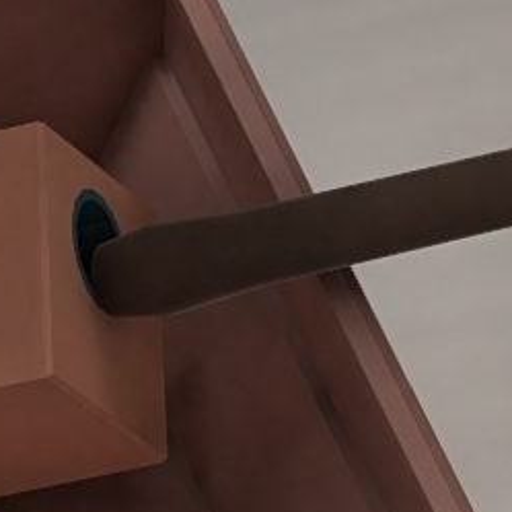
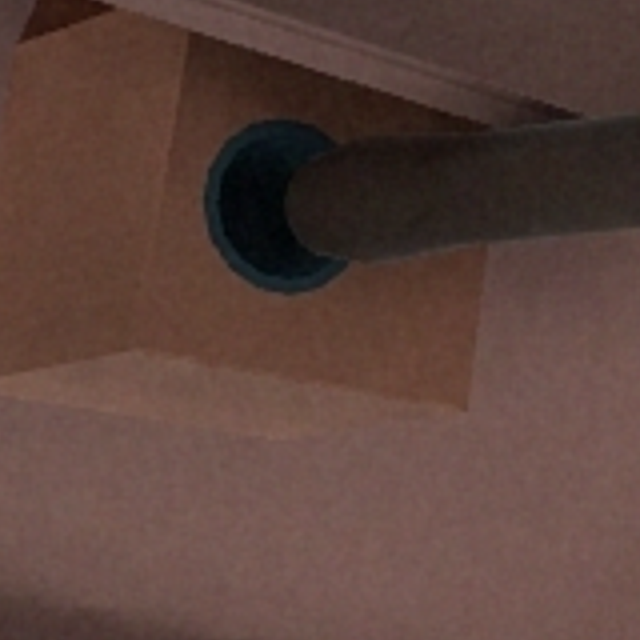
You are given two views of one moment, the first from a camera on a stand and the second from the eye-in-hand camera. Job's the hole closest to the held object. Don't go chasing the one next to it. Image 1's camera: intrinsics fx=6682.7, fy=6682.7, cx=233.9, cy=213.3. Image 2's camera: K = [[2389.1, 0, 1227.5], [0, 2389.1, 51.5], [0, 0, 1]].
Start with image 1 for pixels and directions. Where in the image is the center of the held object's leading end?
[110, 281]
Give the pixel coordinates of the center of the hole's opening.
[100, 251]
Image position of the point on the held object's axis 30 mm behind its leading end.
[411, 211]
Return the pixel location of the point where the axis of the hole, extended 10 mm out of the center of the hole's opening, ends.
[202, 228]
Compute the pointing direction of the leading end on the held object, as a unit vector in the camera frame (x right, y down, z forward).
[-0.88, 0.21, 0.43]
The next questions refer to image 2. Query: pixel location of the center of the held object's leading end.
[332, 205]
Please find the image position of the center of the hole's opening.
[286, 206]
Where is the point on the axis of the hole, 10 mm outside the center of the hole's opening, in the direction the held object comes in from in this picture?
[378, 183]
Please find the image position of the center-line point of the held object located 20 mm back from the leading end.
[525, 183]
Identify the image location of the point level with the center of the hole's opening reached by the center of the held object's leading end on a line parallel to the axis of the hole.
[327, 206]
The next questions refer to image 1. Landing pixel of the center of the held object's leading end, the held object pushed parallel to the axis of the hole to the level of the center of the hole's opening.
[104, 283]
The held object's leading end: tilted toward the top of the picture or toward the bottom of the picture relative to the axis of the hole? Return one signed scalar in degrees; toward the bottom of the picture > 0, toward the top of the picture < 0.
0.8
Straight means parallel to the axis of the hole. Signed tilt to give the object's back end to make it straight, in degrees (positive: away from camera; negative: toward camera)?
+4.3°
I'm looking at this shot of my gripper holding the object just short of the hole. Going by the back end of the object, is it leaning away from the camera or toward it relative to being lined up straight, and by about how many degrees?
Toward the camera, 4.3°
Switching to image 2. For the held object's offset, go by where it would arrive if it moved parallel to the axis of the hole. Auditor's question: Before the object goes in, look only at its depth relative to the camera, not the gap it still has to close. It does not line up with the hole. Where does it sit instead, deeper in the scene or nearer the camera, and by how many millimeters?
Deeper in the scene, 3 mm
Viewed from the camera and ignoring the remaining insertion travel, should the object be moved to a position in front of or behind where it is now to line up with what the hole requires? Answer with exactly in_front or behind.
in_front
